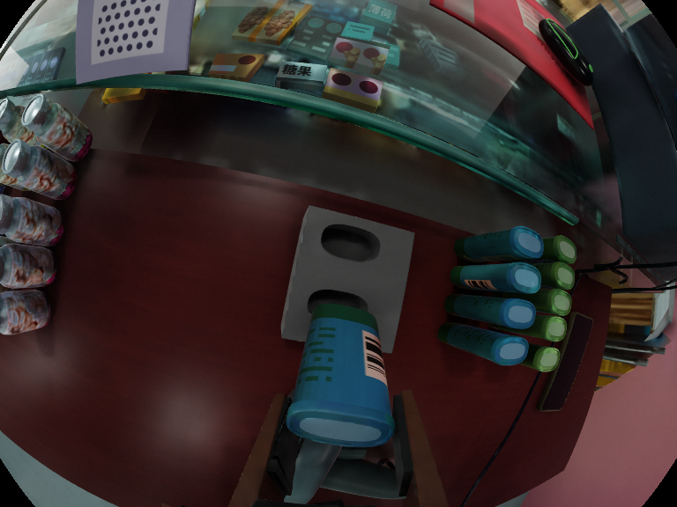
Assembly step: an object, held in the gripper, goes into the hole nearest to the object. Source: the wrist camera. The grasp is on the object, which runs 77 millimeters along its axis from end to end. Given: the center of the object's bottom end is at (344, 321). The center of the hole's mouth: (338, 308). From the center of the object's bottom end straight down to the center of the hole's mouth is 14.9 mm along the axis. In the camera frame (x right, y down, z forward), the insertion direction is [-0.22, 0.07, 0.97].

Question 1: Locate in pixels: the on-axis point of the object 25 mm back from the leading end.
(343, 347)
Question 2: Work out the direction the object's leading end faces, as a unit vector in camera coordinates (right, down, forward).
[0.03, -0.31, 0.95]
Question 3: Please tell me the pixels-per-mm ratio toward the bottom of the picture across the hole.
1.5
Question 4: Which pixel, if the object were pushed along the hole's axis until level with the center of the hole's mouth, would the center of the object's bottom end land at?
(338, 317)
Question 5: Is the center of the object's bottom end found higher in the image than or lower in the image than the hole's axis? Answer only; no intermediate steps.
Lower
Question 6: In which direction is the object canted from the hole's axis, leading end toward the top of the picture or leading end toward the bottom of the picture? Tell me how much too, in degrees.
Up, 22 deg
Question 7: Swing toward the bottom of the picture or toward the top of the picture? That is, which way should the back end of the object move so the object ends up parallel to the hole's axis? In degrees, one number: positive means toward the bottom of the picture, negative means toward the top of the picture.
-22
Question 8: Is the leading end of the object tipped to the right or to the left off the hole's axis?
Right
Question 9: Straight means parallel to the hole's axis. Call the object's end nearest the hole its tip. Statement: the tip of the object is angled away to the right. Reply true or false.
true
